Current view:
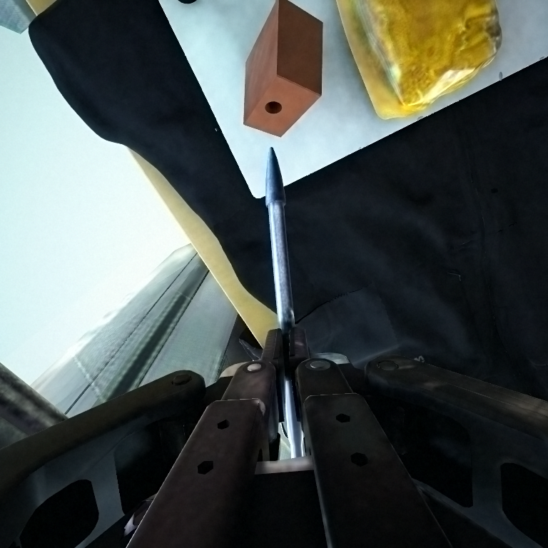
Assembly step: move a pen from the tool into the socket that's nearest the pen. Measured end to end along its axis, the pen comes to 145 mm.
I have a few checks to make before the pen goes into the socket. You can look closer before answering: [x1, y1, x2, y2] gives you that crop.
[200, 60, 360, 220]
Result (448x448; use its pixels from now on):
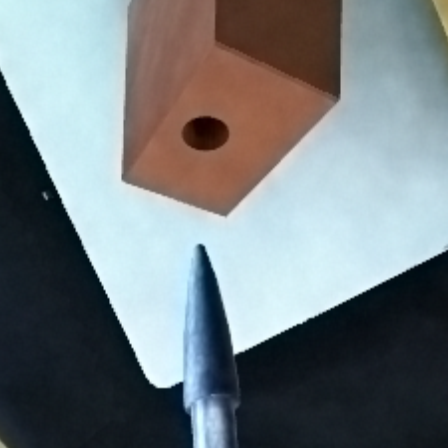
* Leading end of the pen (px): (199, 247)
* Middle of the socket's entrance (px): (205, 134)
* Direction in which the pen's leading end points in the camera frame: [-0.08, -0.99, 0.14]
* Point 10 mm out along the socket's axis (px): (203, 185)
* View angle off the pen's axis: 57°
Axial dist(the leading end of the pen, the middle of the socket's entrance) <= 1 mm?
No
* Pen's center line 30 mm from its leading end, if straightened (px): (194, 413)
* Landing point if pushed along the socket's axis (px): (203, 112)
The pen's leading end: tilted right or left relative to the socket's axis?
Left
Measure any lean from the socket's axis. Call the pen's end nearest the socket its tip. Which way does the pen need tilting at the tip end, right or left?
Right
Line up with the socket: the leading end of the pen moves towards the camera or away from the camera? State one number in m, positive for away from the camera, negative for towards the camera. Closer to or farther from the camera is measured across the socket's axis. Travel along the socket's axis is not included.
0.0055
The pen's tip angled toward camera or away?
away
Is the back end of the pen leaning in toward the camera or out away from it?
toward
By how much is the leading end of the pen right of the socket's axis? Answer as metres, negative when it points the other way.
-0.0005
